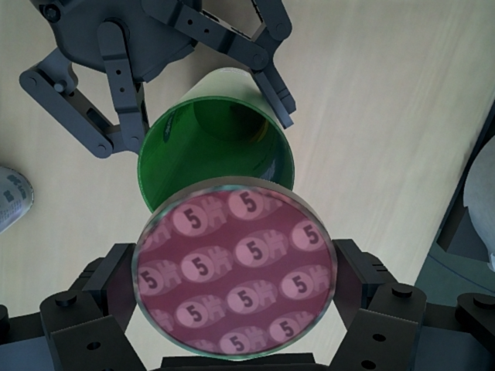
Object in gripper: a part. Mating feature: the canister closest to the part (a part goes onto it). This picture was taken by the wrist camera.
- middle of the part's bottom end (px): [235, 267]
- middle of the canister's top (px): [216, 176]
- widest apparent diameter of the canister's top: 159 px
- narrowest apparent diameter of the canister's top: 149 px
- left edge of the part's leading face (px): [135, 262]
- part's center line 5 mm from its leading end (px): [235, 275]
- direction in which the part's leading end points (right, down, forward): [-0.03, -0.37, 0.93]
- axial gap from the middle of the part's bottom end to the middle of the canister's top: 35 mm
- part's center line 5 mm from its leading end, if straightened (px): [235, 275]
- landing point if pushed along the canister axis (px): [235, 226]
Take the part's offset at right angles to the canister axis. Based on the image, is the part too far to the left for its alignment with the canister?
No
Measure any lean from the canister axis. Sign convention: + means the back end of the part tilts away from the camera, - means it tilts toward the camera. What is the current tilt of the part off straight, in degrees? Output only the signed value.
+2
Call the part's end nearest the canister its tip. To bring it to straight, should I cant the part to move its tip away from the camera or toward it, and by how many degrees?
Tip away from the camera, 2°
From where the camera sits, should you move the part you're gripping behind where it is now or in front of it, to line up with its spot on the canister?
In front
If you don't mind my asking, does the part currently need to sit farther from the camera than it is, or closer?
closer
